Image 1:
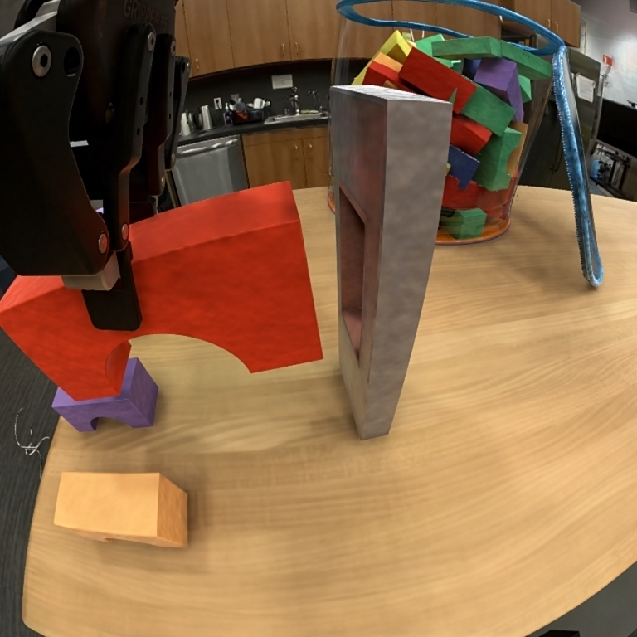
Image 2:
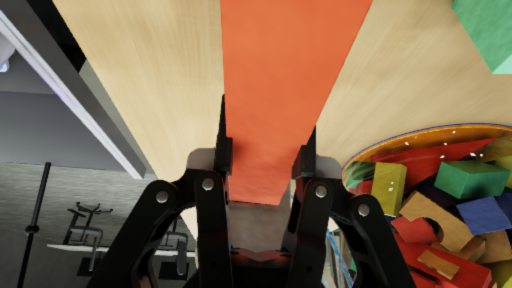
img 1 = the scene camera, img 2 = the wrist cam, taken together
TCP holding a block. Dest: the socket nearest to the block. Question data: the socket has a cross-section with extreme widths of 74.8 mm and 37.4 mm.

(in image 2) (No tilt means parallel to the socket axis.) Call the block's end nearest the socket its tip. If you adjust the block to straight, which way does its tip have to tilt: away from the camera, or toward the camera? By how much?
Away from the camera, 3.3 degrees
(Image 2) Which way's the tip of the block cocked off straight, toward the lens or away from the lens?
Toward
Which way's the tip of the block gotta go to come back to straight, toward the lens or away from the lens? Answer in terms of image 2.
Away
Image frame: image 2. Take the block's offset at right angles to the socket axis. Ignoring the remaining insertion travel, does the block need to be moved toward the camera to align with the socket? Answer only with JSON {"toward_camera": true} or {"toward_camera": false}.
{"toward_camera": false}
